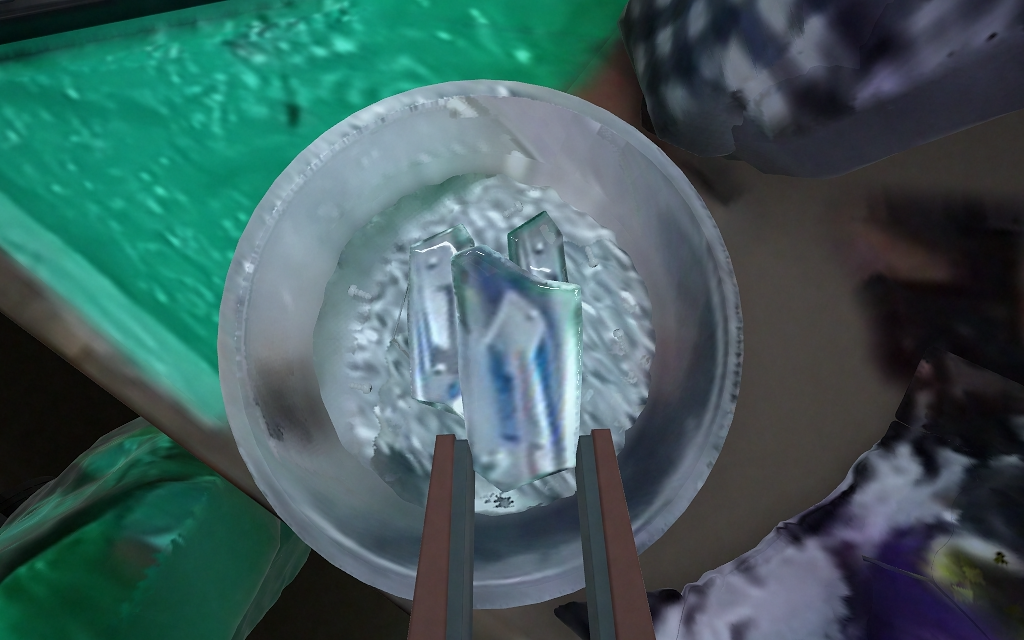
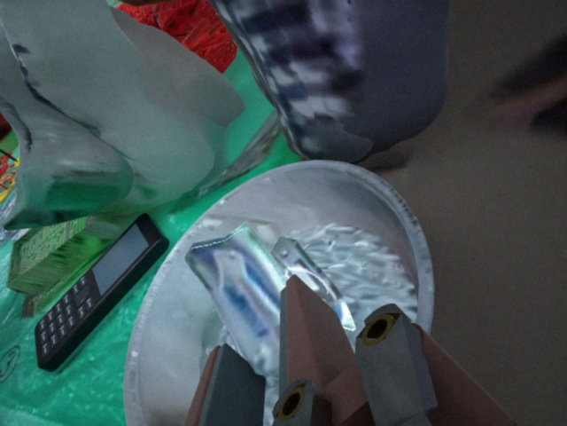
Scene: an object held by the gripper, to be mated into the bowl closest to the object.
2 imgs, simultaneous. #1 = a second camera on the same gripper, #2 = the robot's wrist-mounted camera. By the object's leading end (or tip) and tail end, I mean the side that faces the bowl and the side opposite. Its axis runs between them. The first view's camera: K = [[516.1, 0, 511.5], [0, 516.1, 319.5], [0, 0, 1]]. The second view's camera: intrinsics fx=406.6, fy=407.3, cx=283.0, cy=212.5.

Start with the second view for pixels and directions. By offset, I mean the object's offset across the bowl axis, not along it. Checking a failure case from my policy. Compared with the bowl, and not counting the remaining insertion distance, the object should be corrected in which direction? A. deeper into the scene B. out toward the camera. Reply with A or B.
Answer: A
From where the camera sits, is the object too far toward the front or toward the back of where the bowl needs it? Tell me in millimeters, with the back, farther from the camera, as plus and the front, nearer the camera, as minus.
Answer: -16.3 mm
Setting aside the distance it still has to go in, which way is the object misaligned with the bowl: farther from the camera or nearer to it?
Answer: Nearer
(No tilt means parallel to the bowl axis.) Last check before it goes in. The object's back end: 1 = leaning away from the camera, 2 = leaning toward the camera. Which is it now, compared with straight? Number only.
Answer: 2
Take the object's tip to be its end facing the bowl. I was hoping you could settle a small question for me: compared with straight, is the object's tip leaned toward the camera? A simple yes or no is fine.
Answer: No
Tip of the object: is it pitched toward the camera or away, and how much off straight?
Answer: Away, 13°
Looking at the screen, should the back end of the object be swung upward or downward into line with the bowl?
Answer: upward
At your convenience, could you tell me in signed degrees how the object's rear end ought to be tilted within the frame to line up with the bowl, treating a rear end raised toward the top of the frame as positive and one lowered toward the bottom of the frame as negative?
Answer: +11°
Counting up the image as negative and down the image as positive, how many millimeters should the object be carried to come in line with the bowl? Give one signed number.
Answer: -0.8 mm
